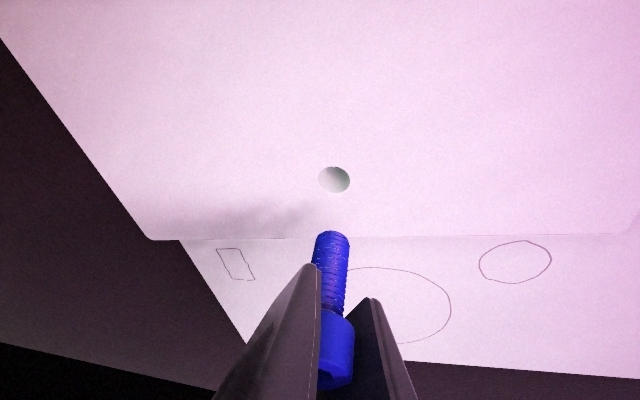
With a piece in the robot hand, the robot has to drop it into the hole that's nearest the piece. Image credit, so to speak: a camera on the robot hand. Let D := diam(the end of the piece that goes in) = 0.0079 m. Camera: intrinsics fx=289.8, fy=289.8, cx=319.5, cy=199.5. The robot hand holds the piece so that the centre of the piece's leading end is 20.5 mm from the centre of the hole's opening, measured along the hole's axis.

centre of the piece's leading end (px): (332, 242)
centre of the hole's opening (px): (333, 180)
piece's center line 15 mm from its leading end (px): (323, 301)
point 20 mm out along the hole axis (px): (323, 230)
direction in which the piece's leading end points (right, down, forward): [0.15, -0.63, 0.77]
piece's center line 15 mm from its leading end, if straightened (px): (323, 300)
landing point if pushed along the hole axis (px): (341, 190)

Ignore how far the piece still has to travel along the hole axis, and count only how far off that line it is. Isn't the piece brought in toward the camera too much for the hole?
No

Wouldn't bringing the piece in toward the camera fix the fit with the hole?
Yes
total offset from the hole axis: 3.8 mm
